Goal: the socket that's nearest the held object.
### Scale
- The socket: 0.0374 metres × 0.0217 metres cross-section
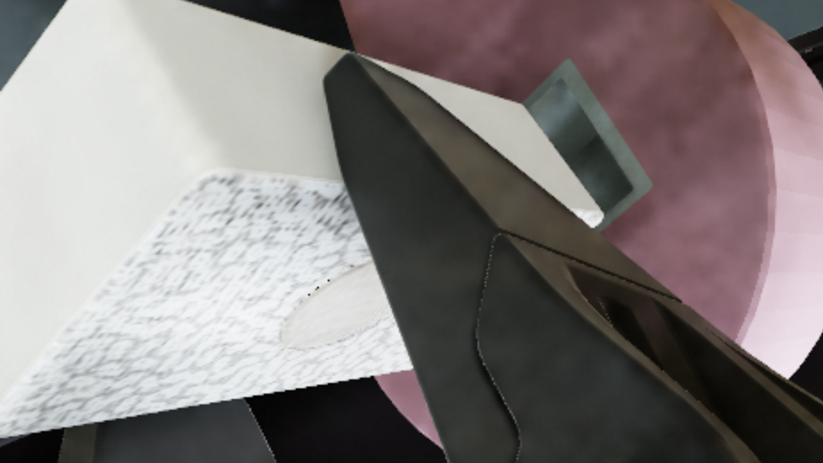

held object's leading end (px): x=481, y=238
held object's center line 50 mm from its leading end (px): x=216, y=225
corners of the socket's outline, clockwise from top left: x=413, y=221, x=562, y=75, x=634, y=189, x=470, y=329
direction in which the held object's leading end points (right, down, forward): [0.45, 0.00, 0.90]
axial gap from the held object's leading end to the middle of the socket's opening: 9.0 mm
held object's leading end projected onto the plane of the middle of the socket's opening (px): x=517, y=239
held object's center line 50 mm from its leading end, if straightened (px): x=175, y=227
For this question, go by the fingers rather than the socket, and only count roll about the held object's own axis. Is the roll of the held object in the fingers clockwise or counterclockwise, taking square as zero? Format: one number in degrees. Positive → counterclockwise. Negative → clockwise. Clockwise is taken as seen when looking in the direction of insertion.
1
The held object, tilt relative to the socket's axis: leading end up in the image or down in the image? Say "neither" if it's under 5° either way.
neither
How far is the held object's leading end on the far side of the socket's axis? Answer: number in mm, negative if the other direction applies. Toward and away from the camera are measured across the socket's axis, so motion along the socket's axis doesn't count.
-1.0
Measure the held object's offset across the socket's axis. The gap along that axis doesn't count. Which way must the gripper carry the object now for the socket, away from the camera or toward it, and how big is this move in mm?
Away from the camera, 1.0 mm.
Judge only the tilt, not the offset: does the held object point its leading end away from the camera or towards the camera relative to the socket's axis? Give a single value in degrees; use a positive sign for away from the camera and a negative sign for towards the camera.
7
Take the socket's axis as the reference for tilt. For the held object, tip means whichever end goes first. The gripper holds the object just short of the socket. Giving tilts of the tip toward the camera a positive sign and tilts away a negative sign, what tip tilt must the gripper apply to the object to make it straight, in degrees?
+7°
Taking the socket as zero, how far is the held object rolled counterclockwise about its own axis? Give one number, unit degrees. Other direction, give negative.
3
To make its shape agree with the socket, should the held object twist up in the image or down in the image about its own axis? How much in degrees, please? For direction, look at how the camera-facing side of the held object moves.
down, 3°
